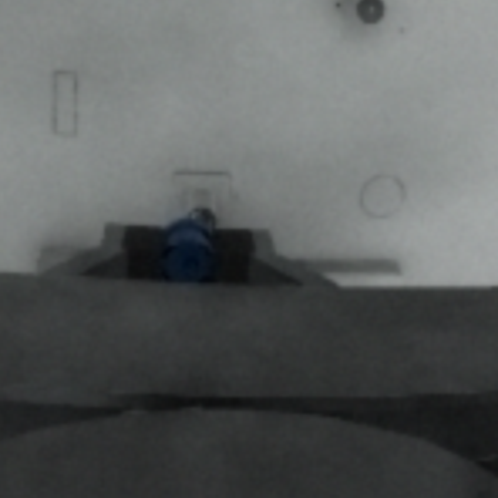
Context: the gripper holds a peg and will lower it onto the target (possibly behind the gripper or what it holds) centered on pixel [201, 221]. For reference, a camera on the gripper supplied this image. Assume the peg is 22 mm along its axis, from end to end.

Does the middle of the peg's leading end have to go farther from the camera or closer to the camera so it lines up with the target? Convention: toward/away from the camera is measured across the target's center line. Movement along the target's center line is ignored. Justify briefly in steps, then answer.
Leading end at (186, 243), target at (201, 221)
Gap along the axis ≈ 19.0 mm
Pushed straight on, it lands at (186, 214)
Its miss has a component of 7.0 px closer to the camera
Scale that way ≈ 3.19 px/mm
Offset = 7.0 / 3.19 = 2.2 mm
Final answer: farther
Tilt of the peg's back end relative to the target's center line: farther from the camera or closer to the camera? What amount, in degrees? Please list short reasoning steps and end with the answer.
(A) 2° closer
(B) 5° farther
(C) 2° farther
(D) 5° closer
If it were straight, the peg would be seen about 26° from end-on
It's seen about 21° from end-on
Its back end leans 26 - 21 = 5° closer to the camera, so its leading end points farther from the camera
Final answer: D
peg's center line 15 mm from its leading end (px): (187, 265)
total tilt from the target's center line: 5°
